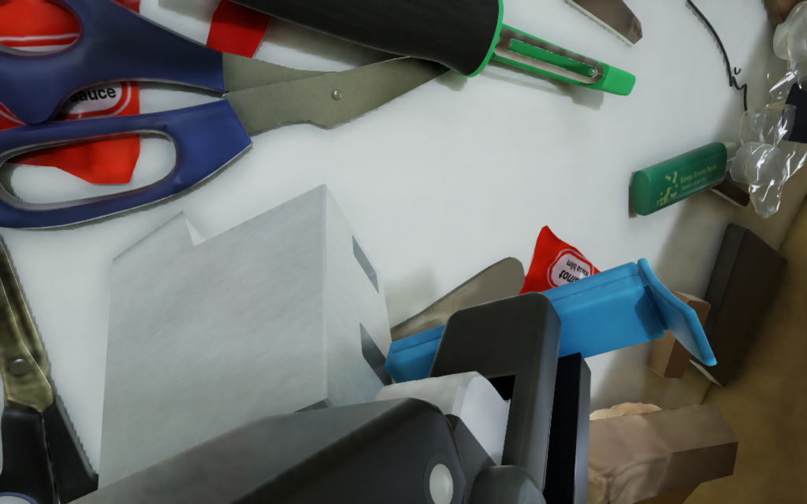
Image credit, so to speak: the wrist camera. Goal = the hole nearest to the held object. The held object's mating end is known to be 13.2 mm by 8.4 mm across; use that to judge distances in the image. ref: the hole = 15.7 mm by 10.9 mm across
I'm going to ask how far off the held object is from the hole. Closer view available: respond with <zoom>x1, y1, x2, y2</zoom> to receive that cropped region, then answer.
<zoom>330, 204, 630, 504</zoom>
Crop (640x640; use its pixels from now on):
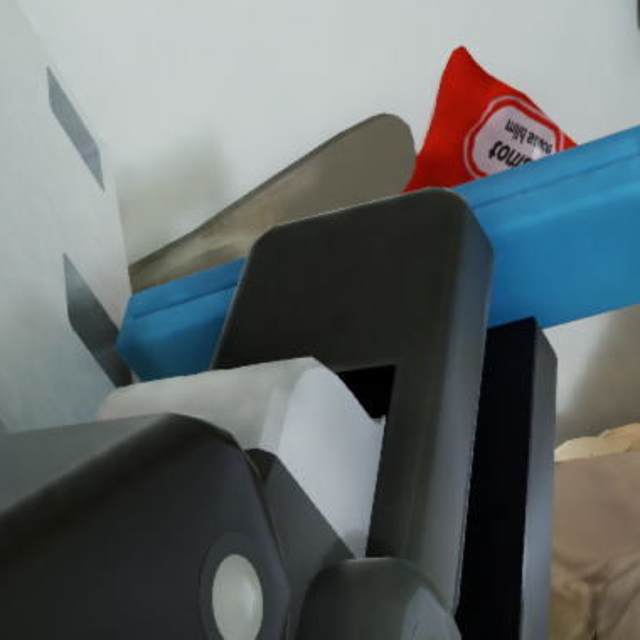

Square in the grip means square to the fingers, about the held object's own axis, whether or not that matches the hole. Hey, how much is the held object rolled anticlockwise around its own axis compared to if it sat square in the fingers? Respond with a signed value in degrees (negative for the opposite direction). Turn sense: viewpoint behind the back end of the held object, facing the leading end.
1

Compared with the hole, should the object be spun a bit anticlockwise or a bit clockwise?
anticlockwise

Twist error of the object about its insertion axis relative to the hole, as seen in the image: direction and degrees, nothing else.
clockwise 6°

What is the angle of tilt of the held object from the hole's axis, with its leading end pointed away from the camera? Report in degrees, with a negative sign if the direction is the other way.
18

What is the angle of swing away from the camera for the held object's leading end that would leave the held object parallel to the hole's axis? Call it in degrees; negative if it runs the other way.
-18

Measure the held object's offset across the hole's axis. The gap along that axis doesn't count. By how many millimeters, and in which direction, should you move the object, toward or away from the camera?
5 mm toward the camera

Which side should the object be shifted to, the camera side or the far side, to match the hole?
The camera side, 5 mm.

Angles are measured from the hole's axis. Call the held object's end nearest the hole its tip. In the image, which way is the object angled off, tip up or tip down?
Tip up

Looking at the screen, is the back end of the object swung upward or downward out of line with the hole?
downward
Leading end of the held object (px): (152, 361)
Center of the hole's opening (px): (99, 332)
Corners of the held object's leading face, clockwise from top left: (127, 292), (190, 371), (178, 430), (111, 349)
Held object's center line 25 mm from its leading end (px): (367, 298)
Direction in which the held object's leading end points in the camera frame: [-0.83, 0.34, 0.44]
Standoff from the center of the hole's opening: 3 mm
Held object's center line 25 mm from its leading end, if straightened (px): (370, 270)
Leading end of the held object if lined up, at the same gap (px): (124, 321)
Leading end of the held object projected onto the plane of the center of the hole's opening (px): (128, 371)
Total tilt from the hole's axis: 18°
